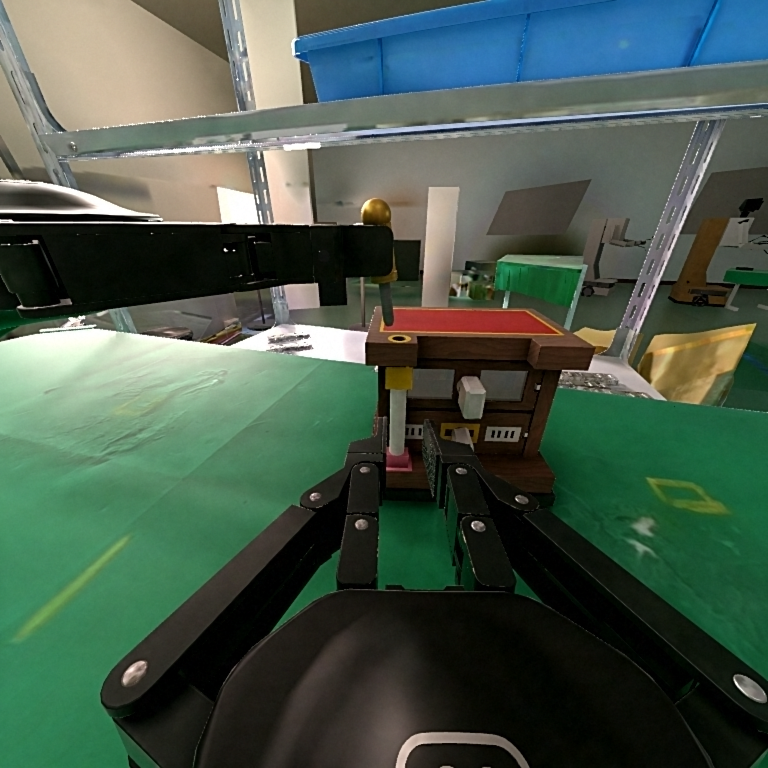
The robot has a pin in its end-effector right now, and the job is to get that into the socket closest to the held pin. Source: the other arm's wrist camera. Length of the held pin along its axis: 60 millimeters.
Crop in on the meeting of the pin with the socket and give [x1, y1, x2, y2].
[350, 270, 450, 370]
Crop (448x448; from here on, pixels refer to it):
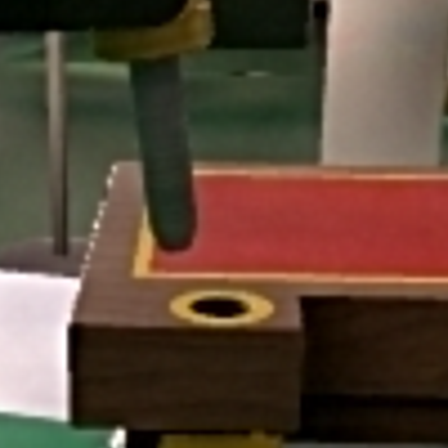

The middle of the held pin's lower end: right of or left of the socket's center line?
left

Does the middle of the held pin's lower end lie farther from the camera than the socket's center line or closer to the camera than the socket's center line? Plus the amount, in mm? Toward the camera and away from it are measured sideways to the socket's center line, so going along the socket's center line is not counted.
3.7 mm closer

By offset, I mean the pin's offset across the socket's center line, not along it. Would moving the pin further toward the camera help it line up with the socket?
No

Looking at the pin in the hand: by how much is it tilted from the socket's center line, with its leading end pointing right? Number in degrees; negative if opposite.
7

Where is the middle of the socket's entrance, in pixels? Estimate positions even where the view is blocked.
(221, 306)

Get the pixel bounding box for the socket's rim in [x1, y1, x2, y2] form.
[193, 297, 250, 316]

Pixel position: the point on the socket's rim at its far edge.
(221, 297)

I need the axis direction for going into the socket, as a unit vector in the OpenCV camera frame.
[-0.01, 0.89, 0.45]

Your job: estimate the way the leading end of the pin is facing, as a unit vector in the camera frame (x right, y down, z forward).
[0.12, 0.86, 0.50]

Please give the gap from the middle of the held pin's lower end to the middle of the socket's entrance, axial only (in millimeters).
8.6

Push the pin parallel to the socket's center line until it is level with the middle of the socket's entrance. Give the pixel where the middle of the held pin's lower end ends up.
(175, 315)
